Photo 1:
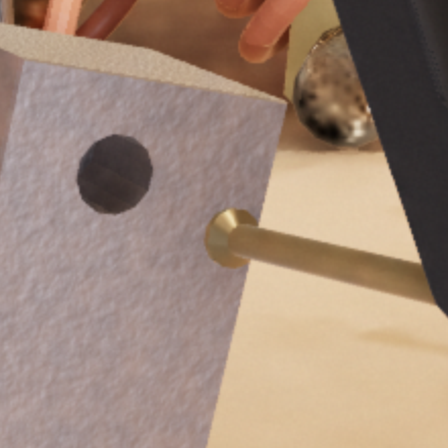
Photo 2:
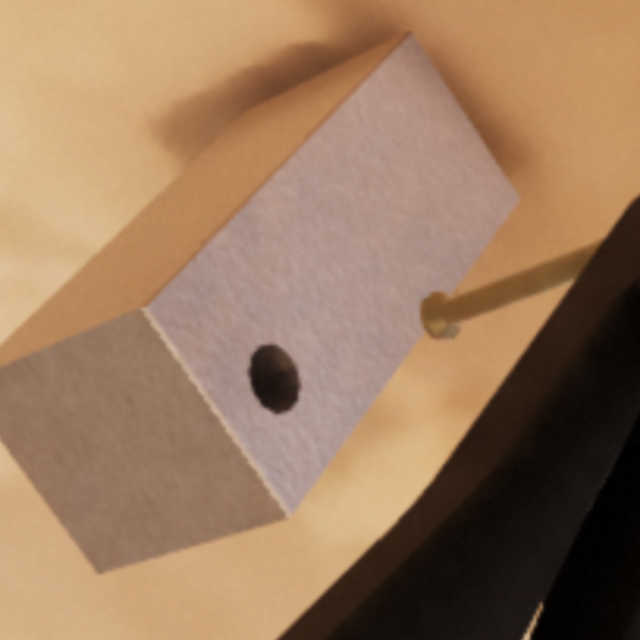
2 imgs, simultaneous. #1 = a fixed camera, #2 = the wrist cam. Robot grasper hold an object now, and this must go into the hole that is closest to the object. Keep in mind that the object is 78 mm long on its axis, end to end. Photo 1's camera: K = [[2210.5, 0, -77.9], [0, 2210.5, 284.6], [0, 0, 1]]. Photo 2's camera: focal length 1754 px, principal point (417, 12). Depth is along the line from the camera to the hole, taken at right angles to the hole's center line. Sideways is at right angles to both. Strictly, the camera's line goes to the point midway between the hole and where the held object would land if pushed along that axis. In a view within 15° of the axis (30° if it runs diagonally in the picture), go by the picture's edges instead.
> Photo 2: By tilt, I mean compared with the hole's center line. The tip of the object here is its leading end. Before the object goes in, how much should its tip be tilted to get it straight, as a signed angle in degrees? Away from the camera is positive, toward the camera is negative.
-8°

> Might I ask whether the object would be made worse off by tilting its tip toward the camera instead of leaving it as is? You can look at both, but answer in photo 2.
No
